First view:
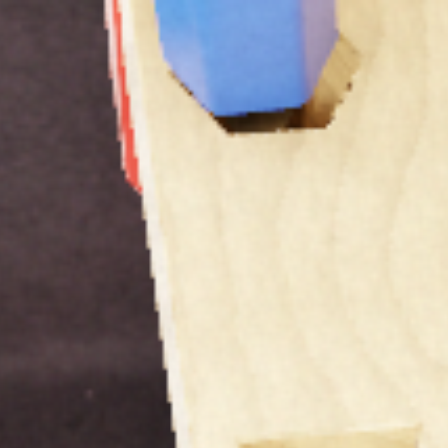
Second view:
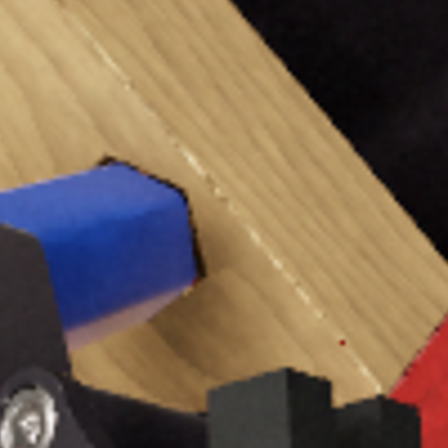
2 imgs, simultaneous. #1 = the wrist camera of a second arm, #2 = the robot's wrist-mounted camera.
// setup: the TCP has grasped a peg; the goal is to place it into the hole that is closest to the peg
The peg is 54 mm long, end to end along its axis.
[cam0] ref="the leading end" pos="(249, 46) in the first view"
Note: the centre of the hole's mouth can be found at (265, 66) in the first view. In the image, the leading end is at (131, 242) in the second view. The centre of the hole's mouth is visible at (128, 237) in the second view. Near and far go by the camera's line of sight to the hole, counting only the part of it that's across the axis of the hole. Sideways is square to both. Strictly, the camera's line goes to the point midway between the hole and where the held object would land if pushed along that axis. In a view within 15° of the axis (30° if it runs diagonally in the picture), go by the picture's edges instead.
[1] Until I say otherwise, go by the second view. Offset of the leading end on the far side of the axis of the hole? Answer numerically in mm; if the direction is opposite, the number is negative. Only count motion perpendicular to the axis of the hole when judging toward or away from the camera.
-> -1.4
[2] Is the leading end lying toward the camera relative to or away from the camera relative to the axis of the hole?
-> Toward
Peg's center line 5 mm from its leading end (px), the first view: (246, 15)
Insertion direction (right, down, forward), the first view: [-0.07, 0.44, 0.89]
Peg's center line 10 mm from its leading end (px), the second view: (79, 258)
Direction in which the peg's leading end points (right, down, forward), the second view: [0.52, -0.11, 0.85]
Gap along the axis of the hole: 2.2 mm
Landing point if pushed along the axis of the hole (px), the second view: (140, 235)
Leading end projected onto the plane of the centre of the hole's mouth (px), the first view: (250, 63)
